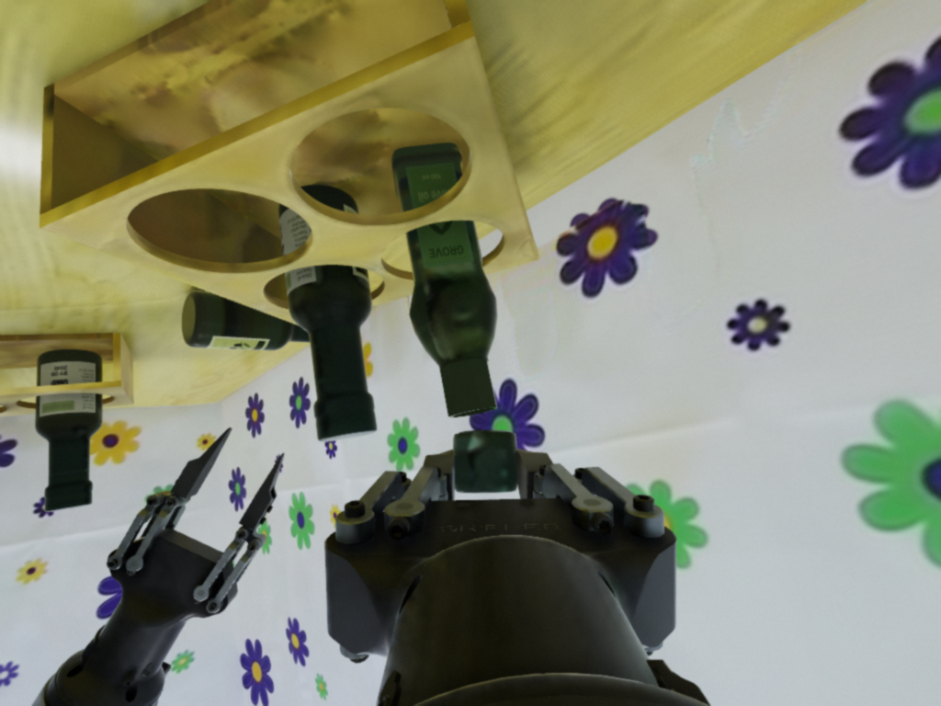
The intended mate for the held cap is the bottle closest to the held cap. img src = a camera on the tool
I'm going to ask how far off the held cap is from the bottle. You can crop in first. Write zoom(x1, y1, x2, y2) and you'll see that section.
zoom(400, 370, 550, 520)
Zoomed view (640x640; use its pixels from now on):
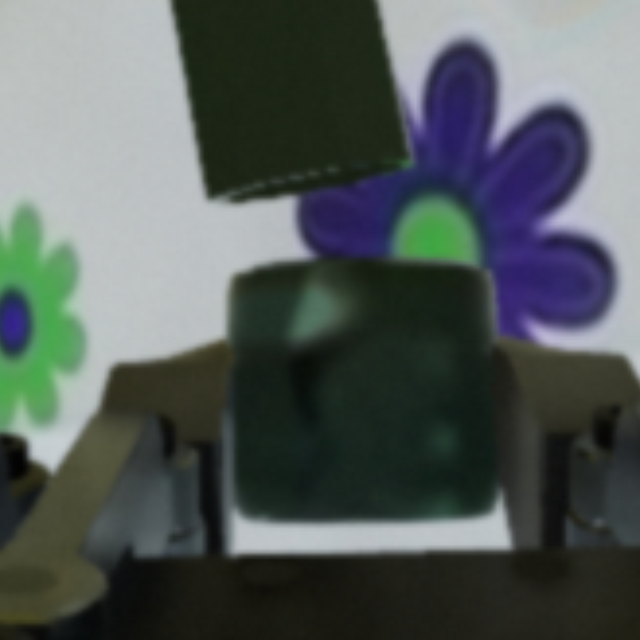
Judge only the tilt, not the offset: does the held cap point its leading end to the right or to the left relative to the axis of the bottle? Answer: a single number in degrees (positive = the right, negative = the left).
10
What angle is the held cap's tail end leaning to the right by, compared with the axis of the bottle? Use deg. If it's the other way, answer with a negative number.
-10
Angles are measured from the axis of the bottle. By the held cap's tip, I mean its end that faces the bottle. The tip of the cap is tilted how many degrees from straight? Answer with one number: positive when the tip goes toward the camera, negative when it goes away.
-3°
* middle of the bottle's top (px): (313, 183)
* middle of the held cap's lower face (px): (360, 266)
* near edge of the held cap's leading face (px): (359, 254)
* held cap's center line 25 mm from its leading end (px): (365, 486)
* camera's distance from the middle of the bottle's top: 22.4 cm
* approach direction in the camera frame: [-0.19, -0.96, 0.22]
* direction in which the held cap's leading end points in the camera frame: [-0.02, -0.96, 0.27]
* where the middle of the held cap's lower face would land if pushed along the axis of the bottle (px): (342, 177)
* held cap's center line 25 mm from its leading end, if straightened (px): (402, 481)
